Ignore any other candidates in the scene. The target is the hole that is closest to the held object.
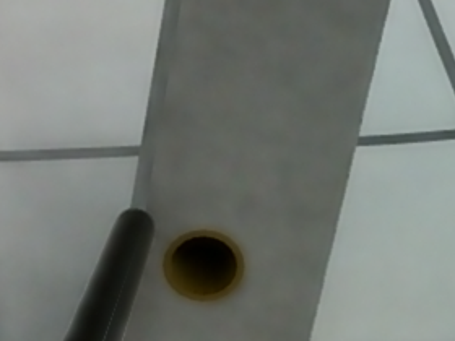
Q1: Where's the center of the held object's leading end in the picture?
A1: [136, 223]
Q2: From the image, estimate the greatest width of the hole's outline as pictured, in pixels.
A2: 68 px
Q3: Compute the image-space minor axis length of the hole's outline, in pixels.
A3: 59 px
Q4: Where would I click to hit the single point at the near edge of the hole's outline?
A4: [204, 236]
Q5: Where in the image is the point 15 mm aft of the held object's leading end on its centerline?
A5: [111, 292]
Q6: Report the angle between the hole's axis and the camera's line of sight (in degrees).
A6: 27°
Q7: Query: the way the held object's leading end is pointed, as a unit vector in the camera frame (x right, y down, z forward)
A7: [-0.03, -0.48, 0.87]
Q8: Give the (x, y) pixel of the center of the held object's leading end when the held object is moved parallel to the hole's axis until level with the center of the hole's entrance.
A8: [138, 198]
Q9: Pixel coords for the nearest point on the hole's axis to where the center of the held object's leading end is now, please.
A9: [204, 291]
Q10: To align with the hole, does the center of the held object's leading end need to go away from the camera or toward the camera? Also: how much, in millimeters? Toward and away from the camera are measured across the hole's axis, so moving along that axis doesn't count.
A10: Away, 7 mm
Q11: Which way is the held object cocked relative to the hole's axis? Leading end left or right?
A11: Right
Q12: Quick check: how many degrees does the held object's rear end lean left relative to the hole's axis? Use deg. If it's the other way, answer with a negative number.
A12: 7
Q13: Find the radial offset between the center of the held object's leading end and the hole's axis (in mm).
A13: 10 mm
